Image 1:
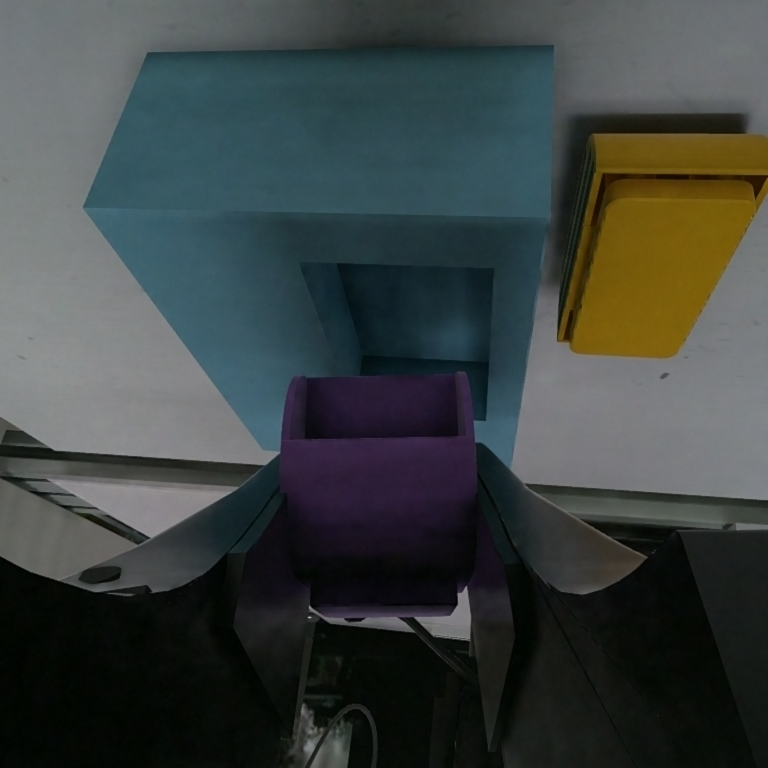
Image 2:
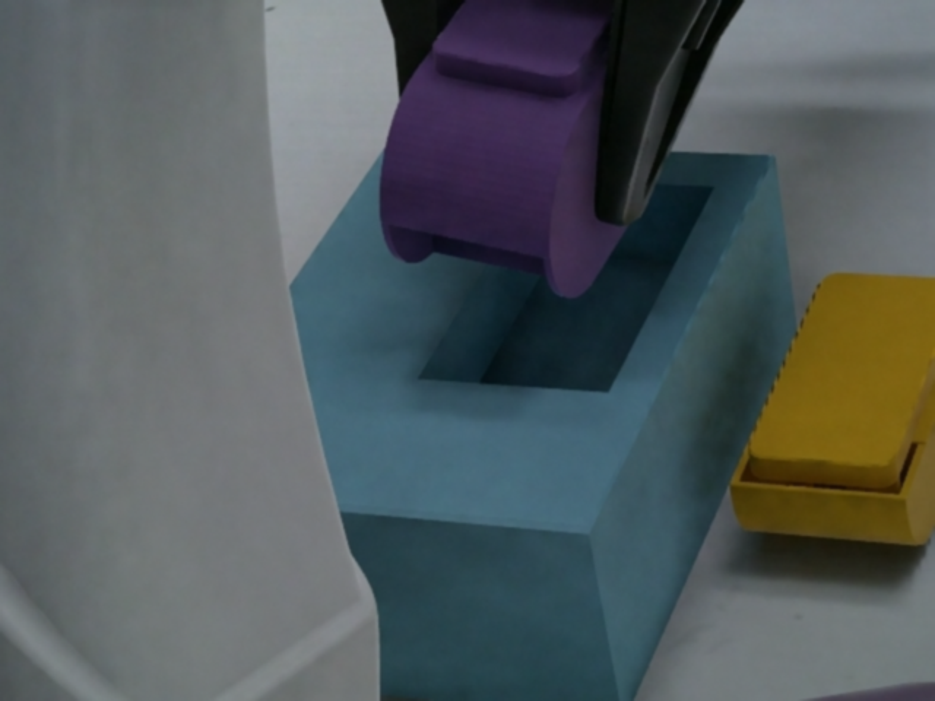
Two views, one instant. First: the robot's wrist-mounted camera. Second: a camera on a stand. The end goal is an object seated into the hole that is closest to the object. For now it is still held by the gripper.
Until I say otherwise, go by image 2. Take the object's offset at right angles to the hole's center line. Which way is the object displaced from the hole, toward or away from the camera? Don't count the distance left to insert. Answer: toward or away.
away

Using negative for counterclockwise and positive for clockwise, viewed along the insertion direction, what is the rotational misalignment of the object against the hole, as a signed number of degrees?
+4°

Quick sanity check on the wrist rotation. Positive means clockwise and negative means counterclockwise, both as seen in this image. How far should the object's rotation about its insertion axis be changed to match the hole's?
-4°

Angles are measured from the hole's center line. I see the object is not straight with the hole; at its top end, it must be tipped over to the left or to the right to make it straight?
It must be tipped to the left.

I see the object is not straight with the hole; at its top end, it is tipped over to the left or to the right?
It is tipped to the right.

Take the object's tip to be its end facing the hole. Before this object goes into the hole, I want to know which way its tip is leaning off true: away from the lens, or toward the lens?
Away from the lens

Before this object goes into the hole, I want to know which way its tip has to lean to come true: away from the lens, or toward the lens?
Toward the lens

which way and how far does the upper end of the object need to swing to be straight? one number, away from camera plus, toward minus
+7°

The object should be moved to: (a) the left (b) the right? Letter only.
b
